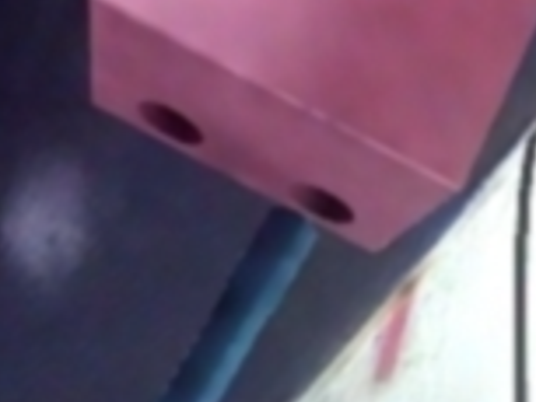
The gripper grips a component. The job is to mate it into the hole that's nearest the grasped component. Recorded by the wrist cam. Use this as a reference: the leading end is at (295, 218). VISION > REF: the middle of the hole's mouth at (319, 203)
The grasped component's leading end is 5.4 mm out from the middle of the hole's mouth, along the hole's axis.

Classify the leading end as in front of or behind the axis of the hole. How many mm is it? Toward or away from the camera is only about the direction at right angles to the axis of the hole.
0 mm
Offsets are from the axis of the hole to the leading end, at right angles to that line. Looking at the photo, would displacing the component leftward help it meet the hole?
No
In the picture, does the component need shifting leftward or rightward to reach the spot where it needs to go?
It needs shifting rightward.
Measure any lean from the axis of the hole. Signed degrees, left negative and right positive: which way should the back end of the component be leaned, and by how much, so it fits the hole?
+3°
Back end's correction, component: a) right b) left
a
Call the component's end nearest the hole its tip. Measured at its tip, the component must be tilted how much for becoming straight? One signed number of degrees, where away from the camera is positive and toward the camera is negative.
-5°
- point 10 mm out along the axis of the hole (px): (299, 244)
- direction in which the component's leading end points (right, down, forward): [0.50, -0.79, 0.35]
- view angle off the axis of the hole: 70 degrees
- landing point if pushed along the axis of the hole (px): (306, 196)
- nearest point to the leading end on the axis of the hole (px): (308, 225)
